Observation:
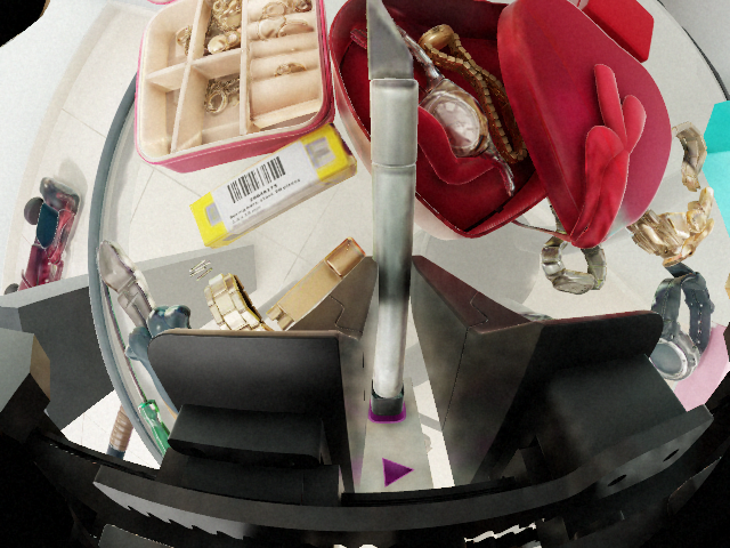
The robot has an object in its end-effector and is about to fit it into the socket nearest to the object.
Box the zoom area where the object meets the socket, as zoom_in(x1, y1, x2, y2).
zoom_in(350, 290, 510, 450)
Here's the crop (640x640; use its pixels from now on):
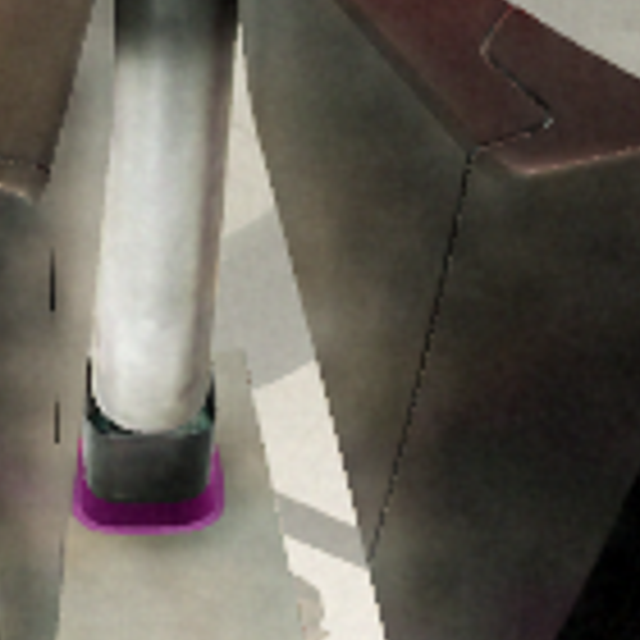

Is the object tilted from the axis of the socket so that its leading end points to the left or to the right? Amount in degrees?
0°

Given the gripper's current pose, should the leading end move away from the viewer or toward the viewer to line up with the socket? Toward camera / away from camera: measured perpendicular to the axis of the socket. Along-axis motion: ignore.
toward

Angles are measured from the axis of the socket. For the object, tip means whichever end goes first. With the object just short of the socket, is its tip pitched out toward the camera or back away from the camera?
Back away from the camera

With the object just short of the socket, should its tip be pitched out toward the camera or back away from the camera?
Out toward the camera

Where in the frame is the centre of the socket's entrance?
(146, 478)

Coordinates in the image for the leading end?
(146, 461)

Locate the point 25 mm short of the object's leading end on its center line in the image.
(153, 325)

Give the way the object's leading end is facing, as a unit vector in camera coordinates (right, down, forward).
[0.02, 0.85, 0.53]

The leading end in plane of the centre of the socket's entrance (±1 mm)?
yes

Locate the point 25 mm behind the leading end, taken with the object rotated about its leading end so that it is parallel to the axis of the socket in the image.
(153, 307)

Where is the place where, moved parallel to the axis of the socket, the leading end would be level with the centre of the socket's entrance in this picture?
(146, 466)
